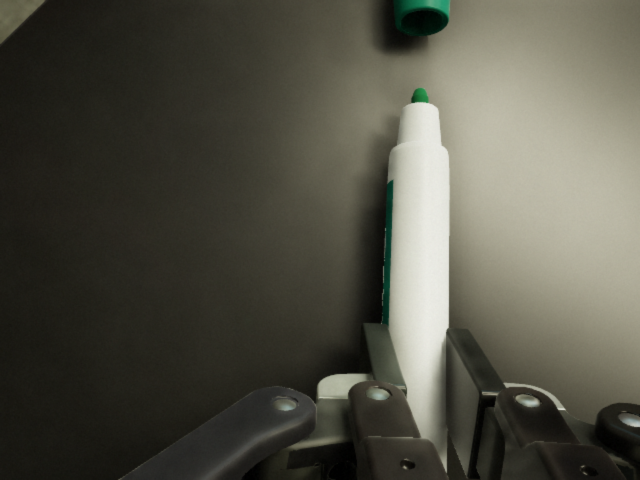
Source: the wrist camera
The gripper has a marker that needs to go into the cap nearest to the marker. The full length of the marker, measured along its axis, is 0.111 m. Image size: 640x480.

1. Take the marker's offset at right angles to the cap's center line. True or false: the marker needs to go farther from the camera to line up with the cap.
True
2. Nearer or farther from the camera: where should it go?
farther
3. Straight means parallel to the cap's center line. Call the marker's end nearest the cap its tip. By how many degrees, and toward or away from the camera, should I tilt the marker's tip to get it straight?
2 degrees, toward the camera.
